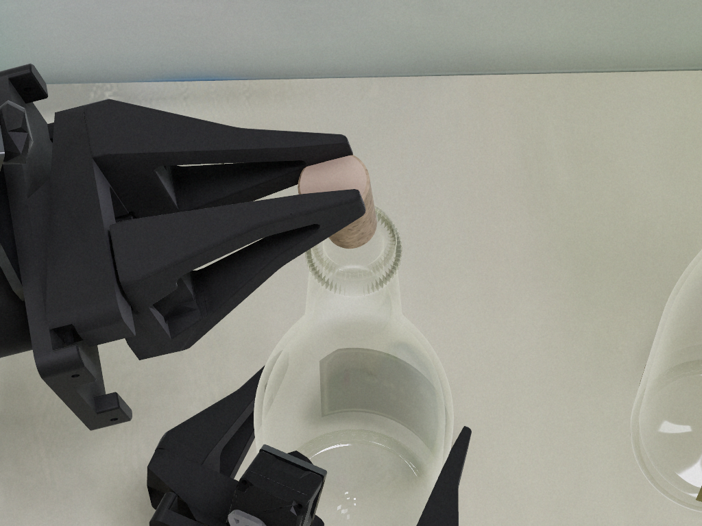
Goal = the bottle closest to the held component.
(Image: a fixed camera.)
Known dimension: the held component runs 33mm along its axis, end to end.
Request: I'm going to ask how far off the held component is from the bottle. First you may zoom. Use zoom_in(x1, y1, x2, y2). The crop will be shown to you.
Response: zoom_in(290, 170, 430, 310)
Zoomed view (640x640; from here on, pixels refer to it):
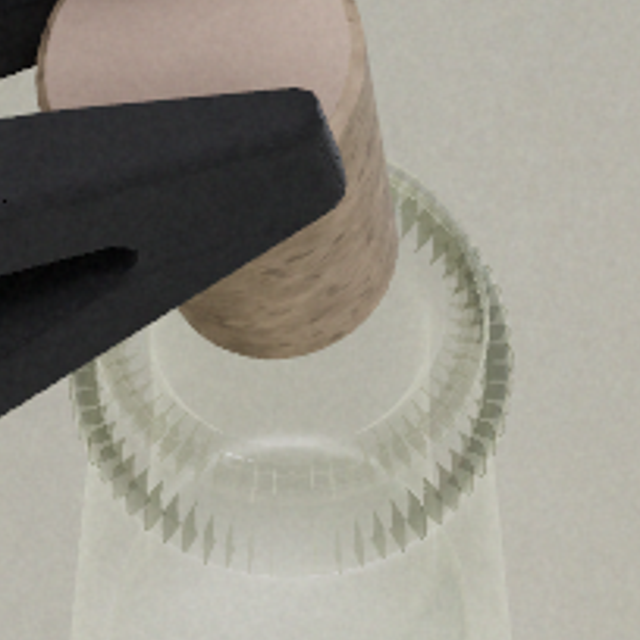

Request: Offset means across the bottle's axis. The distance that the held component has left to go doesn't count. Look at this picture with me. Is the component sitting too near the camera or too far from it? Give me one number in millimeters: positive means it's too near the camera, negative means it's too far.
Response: -2 mm

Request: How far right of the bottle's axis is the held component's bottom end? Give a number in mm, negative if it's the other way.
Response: 0

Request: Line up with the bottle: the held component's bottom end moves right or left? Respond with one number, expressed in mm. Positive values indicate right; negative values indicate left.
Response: 0

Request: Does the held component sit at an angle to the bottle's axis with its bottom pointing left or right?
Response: Right

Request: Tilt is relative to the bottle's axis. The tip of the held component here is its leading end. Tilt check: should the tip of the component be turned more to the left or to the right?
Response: left

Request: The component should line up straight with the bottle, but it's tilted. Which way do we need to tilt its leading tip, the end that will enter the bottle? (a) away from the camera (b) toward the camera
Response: b

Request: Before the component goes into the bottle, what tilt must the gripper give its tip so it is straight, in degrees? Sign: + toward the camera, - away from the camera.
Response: +2°
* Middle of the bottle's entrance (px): [290, 303]
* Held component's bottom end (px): [283, 256]
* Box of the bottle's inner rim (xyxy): [136, 166, 445, 442]
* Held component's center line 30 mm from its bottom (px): [206, 80]
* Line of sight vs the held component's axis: 26°
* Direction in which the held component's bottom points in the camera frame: [0.18, 0.39, 0.91]
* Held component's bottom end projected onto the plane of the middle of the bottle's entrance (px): [283, 283]
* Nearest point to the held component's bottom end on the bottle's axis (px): [290, 275]
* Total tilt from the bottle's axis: 10°
